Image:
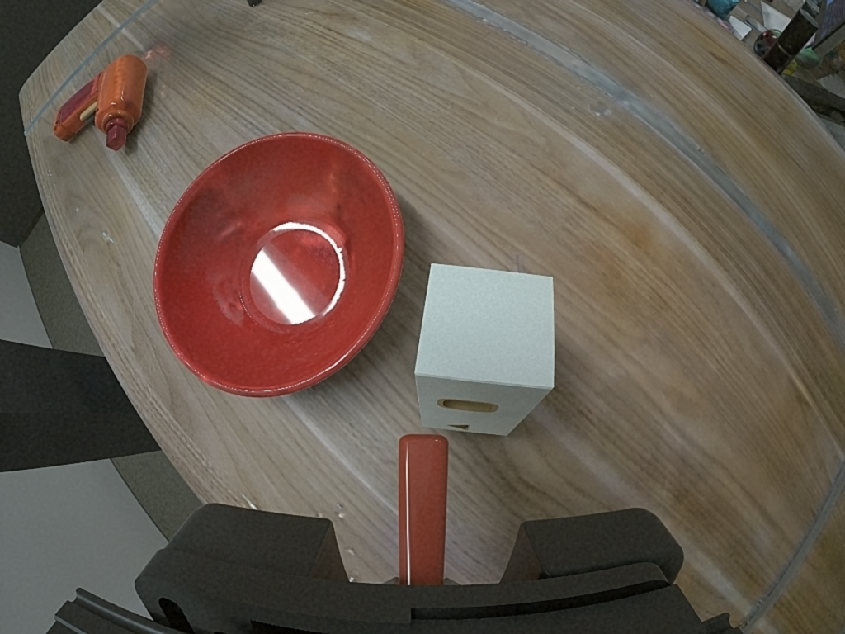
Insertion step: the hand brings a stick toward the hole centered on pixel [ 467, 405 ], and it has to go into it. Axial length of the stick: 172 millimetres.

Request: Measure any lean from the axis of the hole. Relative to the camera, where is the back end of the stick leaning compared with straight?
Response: Toward the camera
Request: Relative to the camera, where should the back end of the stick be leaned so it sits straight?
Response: Away from the camera
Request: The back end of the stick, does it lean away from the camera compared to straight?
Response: No
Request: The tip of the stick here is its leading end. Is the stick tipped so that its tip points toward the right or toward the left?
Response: Its tip points toward the left.
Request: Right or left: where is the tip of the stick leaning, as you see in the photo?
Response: left
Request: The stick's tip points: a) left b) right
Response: a
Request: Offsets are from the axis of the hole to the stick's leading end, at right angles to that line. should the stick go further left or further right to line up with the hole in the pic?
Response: further right
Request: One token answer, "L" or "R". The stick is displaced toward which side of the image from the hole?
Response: L
